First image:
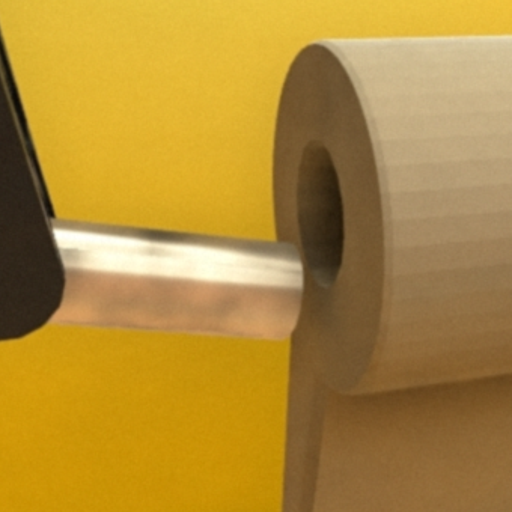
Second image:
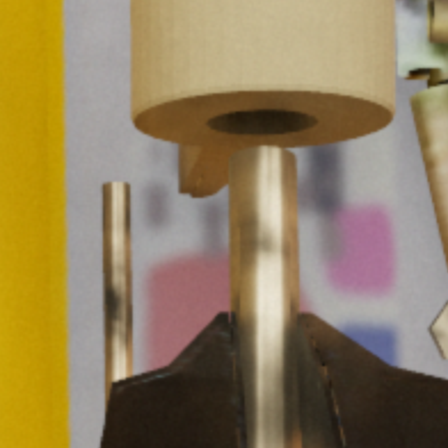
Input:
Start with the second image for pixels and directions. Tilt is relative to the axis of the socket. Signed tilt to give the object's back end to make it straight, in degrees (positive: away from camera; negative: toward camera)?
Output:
+11°

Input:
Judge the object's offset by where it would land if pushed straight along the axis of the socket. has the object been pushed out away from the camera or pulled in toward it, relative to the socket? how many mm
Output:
pushed out away from the camera, 7 mm

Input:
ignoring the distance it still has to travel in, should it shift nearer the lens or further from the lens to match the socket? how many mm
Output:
nearer the lens, 7 mm
